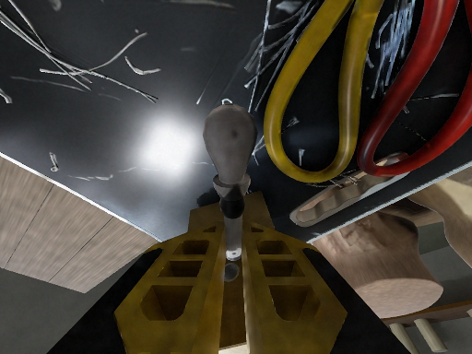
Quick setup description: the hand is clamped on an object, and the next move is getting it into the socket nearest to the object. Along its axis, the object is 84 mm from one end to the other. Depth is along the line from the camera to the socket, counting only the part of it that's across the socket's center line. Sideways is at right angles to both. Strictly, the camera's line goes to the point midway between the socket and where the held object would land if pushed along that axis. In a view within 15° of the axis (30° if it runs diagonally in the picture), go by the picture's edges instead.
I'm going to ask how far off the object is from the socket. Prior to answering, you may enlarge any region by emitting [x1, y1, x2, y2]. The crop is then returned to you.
[180, 210, 280, 310]
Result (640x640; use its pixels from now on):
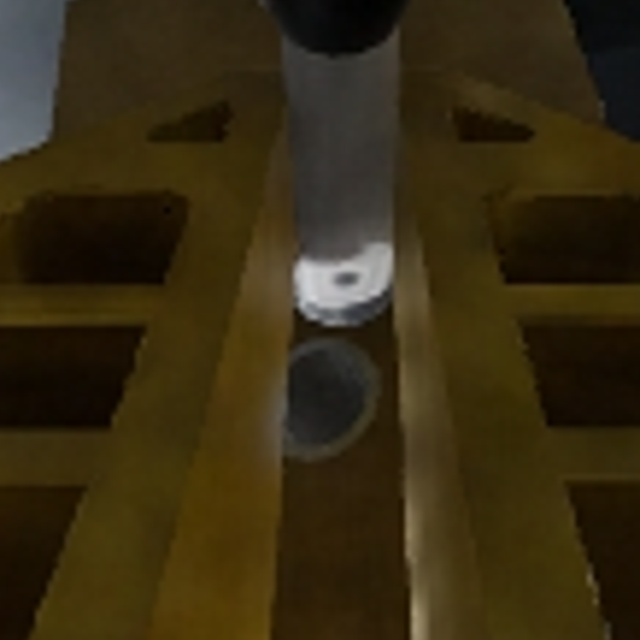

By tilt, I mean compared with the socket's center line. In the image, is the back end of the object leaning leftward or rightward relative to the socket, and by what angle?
Rightward, 13°

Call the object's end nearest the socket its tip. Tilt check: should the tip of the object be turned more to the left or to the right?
right

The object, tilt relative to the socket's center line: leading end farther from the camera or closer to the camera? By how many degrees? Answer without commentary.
farther, 7 degrees

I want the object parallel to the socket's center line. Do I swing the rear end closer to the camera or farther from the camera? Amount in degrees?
farther, 7 degrees
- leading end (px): [346, 304]
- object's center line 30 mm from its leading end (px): [342, 87]
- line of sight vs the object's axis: 29 degrees
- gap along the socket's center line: 12 mm
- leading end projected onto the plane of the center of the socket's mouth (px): [378, 368]
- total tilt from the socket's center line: 15 degrees
